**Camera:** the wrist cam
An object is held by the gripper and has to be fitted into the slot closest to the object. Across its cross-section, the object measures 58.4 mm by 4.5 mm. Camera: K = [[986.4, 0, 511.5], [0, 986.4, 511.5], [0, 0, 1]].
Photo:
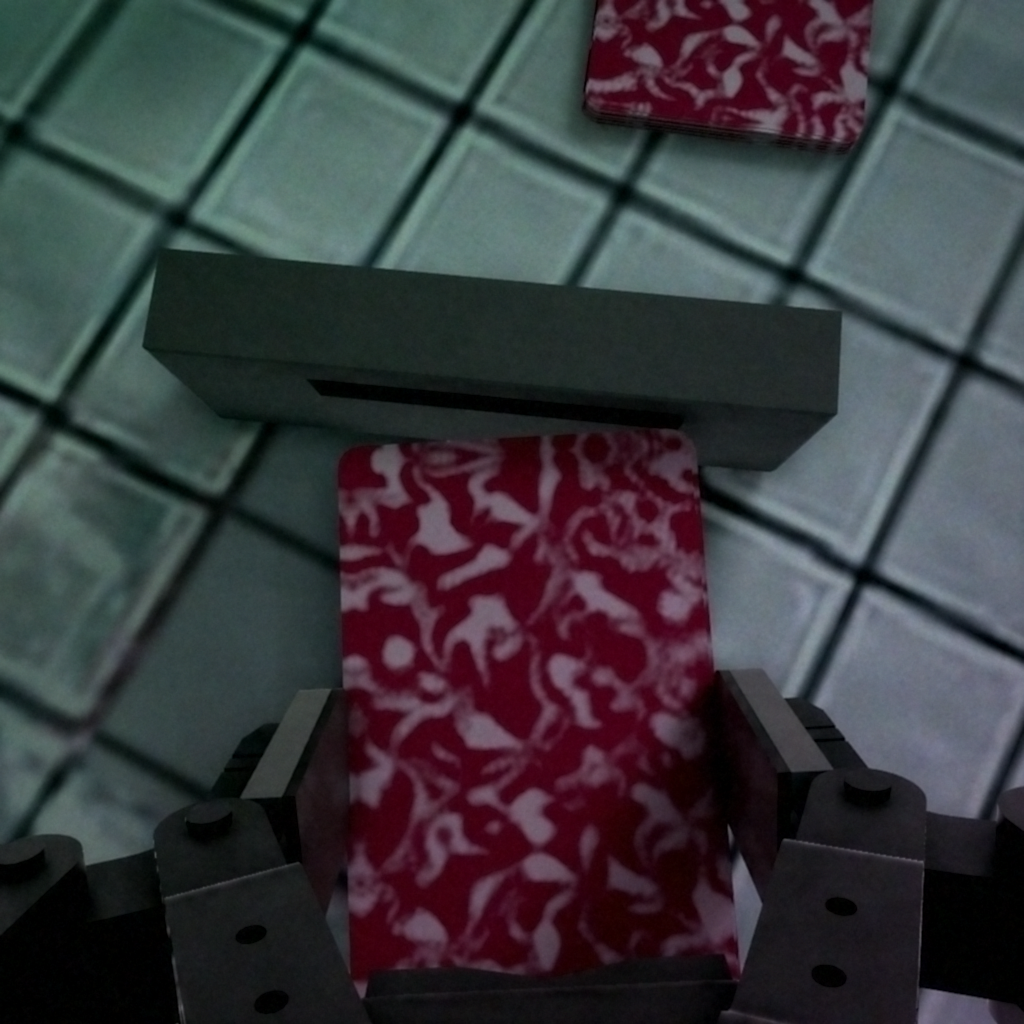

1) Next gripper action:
Swing the object's tail end 9 degrees left, pivoting on its leading end. Move the object 4.0 mm left and 1.9 mm away from the camera. Then push it straight in.

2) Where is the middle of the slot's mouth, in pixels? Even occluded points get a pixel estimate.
(496, 405)

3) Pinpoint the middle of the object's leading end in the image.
(516, 439)

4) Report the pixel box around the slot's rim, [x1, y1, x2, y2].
[305, 378, 687, 430]

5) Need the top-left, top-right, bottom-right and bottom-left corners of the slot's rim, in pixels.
(305, 378), (687, 415), (679, 430), (316, 395)

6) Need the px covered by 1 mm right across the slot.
6.0

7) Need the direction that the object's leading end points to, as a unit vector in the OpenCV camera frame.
[-0.05, -0.98, 0.18]

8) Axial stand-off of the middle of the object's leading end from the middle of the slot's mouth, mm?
6.1 mm

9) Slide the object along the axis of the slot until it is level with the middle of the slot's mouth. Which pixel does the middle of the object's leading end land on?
(520, 404)
